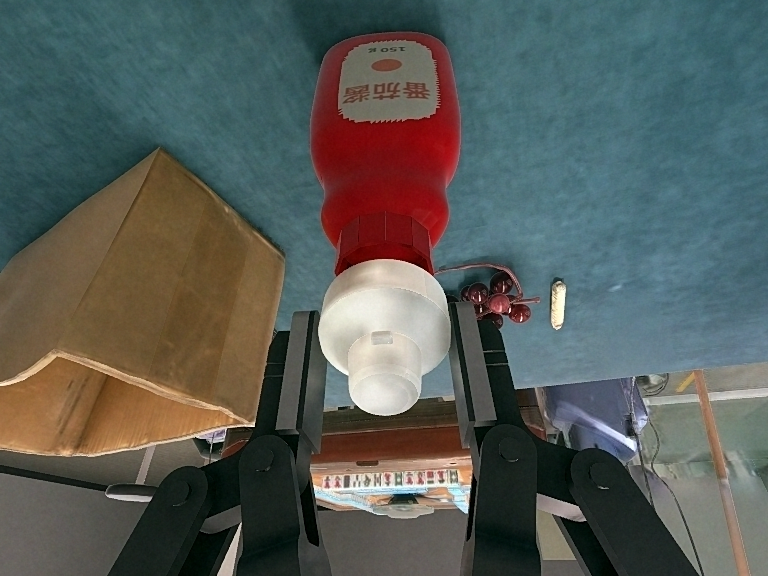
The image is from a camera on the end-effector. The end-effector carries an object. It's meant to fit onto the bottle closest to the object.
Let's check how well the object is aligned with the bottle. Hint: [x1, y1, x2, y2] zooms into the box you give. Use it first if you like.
[280, 200, 560, 480]
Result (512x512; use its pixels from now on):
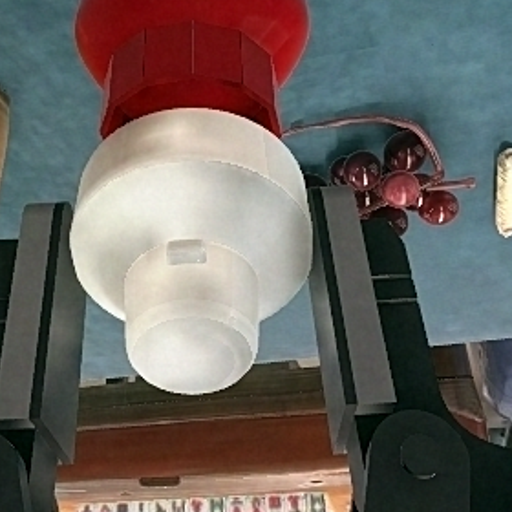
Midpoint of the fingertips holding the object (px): (191, 248)
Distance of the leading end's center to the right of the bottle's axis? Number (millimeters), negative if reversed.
0
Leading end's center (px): (192, 201)
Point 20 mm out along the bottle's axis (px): (189, 223)
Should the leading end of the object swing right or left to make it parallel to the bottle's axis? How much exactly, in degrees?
0°
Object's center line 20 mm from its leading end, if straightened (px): (191, 302)
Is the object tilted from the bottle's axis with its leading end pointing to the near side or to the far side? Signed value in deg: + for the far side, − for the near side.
+18
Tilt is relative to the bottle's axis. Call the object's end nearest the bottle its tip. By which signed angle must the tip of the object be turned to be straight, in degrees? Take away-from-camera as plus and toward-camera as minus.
-18°
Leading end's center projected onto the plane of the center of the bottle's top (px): (192, 134)
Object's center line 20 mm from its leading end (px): (192, 280)
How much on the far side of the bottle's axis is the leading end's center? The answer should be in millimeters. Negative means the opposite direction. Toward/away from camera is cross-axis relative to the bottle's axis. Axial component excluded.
0
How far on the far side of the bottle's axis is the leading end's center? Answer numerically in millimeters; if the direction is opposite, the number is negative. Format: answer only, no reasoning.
0
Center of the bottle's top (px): (190, 134)
